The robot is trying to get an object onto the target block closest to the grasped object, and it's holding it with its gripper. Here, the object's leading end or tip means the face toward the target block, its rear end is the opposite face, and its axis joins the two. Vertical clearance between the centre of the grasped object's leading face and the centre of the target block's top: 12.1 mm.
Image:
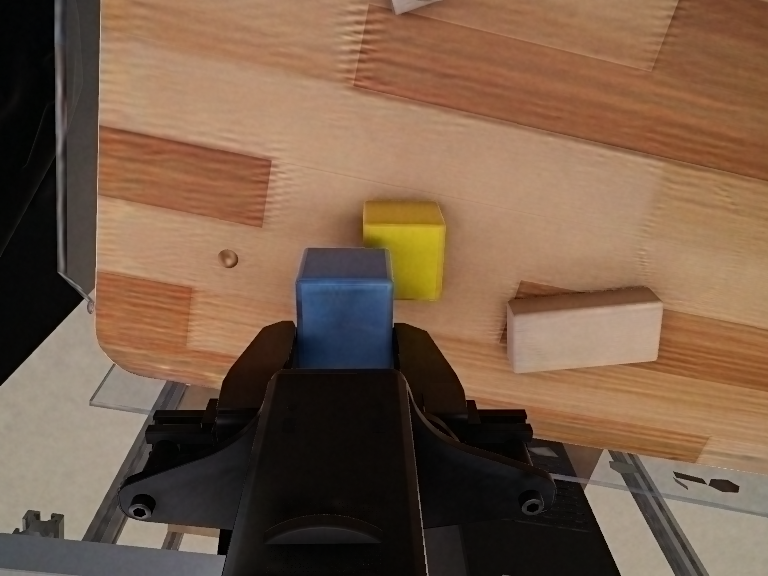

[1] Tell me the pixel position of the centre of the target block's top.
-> [403, 264]
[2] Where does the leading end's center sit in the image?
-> [347, 325]
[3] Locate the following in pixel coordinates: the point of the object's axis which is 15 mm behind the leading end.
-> [346, 347]
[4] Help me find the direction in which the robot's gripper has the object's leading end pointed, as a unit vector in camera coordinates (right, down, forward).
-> [-0.03, -0.42, 0.91]
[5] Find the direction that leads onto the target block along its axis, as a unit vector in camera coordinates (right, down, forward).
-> [-0.02, -0.43, 0.90]
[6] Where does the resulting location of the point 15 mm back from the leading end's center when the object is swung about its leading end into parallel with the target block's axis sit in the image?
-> [345, 347]
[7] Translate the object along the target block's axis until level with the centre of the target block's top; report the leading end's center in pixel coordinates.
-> [348, 310]
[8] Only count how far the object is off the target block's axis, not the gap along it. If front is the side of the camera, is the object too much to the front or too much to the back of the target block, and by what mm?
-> Too much to the back, 18 mm.
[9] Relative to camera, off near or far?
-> Far
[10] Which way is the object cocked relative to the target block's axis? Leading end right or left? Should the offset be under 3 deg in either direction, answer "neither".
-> neither
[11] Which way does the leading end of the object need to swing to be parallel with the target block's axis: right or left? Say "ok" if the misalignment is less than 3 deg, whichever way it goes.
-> ok
